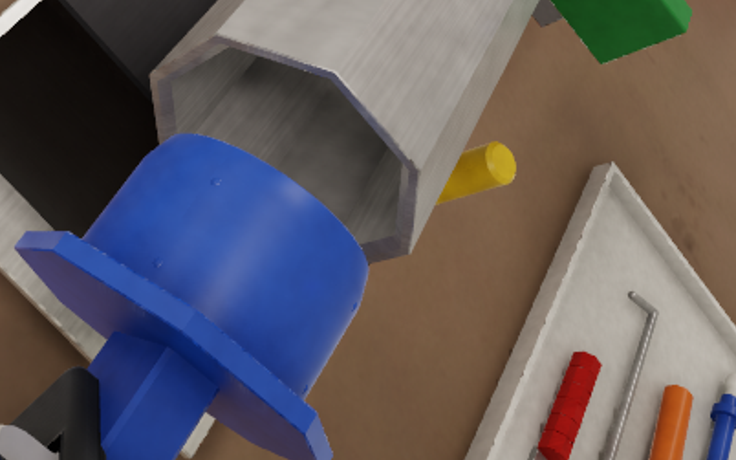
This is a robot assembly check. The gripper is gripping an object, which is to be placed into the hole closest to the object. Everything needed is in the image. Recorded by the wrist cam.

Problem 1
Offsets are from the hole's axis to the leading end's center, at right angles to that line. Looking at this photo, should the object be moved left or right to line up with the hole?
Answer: It should be moved left.
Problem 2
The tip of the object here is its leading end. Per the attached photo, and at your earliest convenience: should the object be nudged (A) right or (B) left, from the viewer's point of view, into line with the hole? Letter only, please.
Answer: B
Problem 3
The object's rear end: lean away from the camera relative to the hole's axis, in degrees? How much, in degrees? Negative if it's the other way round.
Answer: +16
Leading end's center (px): (263, 210)
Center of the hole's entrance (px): (276, 163)
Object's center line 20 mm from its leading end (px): (204, 297)
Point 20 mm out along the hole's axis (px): (226, 234)
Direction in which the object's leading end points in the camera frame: [0.56, -0.73, 0.40]
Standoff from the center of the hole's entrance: 11.1 mm
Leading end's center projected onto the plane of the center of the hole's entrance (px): (290, 172)
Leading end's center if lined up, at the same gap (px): (249, 201)
